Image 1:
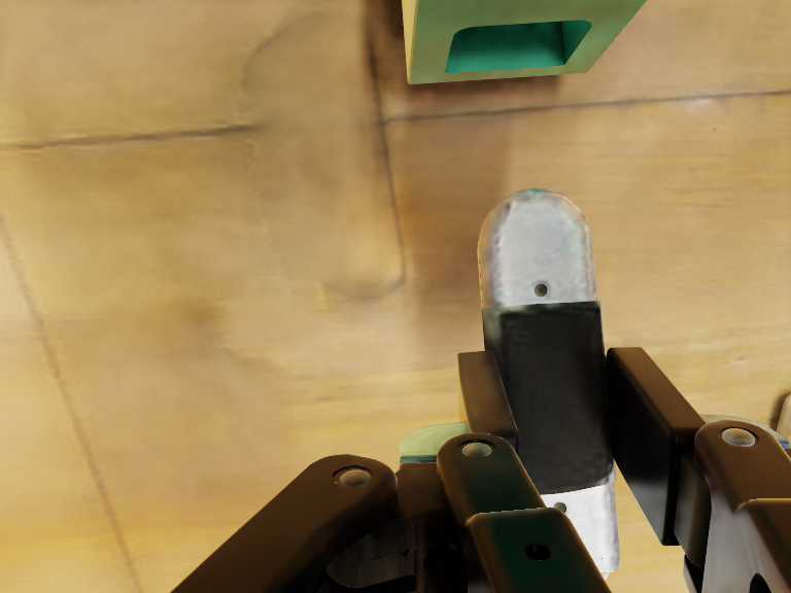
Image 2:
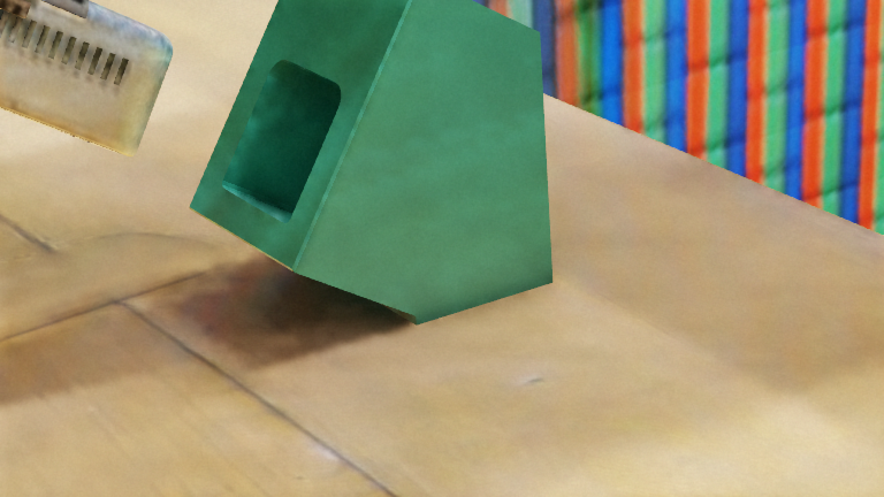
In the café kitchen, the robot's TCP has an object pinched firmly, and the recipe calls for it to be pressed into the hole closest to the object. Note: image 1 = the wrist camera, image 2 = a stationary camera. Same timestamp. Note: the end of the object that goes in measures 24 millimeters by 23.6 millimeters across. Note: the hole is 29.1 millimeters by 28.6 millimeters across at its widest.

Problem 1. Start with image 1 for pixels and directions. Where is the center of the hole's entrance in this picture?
(514, 48)

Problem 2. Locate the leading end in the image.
(527, 194)

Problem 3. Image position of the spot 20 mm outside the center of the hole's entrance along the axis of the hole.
(521, 139)

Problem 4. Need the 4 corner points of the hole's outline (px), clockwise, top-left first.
(455, 27), (597, 18), (564, 65), (444, 73)

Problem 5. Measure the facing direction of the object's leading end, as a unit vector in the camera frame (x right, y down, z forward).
[-0.08, -1.00, 0.03]

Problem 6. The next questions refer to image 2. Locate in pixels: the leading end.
(147, 99)

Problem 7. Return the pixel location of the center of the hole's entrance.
(282, 138)

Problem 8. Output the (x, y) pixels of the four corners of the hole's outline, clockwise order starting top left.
(276, 54), (347, 87), (287, 225), (219, 186)

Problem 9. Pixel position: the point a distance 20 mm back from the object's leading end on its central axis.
(59, 63)

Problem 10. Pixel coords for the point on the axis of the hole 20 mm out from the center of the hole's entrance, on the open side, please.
(200, 105)

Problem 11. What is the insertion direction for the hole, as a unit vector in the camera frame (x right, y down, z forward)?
[0.75, 0.29, 0.60]

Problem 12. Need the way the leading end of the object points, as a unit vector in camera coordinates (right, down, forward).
[0.74, 0.29, 0.61]

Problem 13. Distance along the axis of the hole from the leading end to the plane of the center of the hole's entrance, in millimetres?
32 mm

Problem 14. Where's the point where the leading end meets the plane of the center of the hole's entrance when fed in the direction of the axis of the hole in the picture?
(279, 151)

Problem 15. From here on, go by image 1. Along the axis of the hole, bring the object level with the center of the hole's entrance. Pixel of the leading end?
(516, 52)

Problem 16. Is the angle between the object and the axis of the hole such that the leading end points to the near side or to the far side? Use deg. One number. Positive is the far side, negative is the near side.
0

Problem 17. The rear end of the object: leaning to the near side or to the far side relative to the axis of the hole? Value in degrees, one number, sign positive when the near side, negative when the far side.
0

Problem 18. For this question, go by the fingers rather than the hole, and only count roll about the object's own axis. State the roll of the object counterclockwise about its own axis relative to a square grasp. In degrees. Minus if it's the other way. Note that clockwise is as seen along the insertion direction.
5

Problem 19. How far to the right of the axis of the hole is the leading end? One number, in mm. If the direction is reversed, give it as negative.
0

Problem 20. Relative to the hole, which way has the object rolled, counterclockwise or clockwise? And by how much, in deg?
Counterclockwise, 6 deg

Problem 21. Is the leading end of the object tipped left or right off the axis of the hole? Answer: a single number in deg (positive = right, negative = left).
-1

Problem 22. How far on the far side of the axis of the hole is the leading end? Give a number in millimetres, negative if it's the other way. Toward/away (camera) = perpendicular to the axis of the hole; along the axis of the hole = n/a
3

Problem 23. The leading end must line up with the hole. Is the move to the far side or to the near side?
Near side

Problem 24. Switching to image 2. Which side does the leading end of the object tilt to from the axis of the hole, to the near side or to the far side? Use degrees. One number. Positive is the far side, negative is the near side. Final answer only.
1
